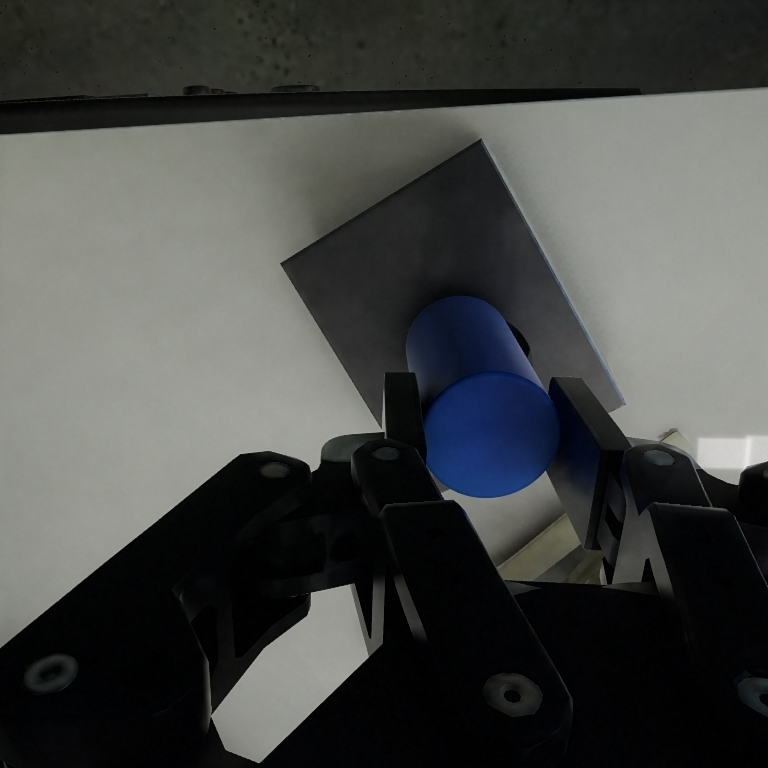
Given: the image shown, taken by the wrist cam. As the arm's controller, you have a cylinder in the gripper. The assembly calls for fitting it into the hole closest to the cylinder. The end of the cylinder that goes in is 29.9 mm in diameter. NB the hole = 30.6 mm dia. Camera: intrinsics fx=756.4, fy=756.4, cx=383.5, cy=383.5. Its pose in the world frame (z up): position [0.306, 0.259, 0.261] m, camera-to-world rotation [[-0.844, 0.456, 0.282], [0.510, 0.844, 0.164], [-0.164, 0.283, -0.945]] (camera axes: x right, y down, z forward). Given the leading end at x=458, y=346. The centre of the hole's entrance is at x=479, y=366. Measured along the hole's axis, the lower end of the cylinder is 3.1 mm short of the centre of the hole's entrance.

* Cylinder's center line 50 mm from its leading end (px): x=483, y=420
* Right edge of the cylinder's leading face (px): x=510, y=344
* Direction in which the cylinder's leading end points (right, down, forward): [-0.02, -0.38, 0.93]
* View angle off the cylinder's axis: 20°
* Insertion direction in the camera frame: [0.16, -0.28, 0.95]
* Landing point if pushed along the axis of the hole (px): x=458, y=343
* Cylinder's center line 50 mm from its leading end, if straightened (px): x=442, y=399
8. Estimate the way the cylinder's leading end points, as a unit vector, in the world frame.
[0.11, -0.18, -0.98]
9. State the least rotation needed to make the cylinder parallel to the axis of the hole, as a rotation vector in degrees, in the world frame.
[10, 6, 0]
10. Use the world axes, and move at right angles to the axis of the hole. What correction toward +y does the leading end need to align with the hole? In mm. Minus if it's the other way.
8.7
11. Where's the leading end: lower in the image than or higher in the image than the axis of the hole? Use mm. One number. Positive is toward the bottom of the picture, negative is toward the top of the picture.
-6.5
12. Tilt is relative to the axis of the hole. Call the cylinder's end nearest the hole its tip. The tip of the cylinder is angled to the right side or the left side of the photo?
It is angled to the left side.
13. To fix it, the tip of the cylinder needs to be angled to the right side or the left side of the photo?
It needs to be angled to the right side.
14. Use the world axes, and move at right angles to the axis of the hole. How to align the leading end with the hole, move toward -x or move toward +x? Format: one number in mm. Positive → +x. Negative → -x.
-1.8
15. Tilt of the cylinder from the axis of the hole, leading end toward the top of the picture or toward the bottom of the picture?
Up
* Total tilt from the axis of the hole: 12°
